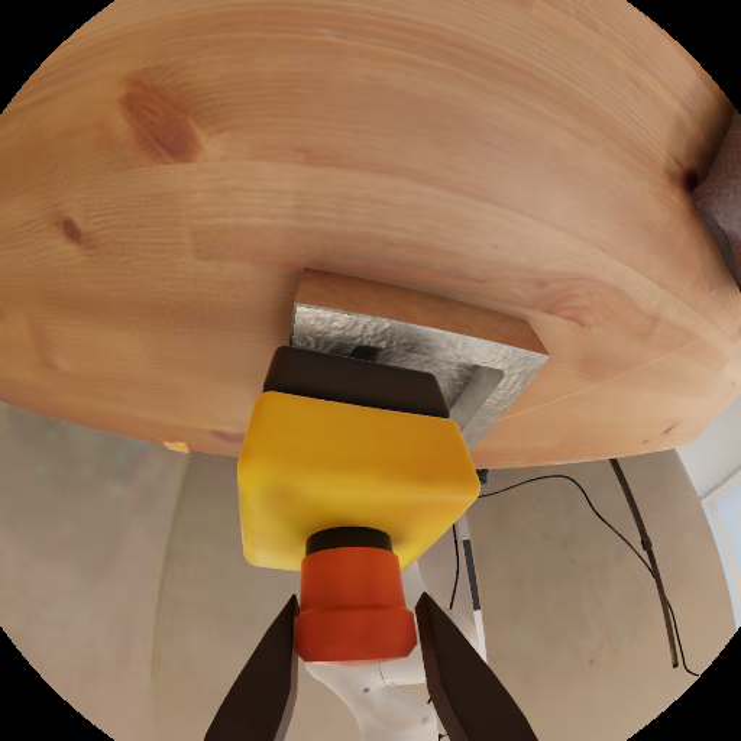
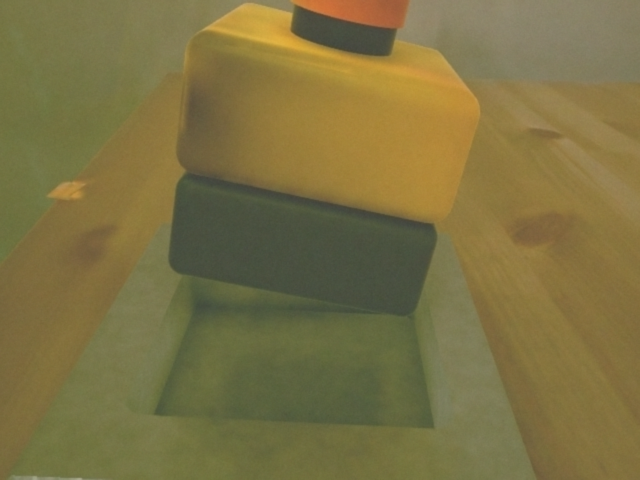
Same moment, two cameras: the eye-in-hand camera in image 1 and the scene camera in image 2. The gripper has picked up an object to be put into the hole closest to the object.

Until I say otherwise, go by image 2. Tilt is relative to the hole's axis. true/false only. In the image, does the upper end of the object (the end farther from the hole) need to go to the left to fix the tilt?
true
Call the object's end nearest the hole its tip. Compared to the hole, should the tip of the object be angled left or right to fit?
Right.
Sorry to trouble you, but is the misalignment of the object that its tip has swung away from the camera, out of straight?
No
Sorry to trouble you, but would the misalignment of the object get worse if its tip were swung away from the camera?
No
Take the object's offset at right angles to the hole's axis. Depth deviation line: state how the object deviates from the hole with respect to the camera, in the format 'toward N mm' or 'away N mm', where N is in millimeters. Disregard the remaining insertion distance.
away 35.4 mm
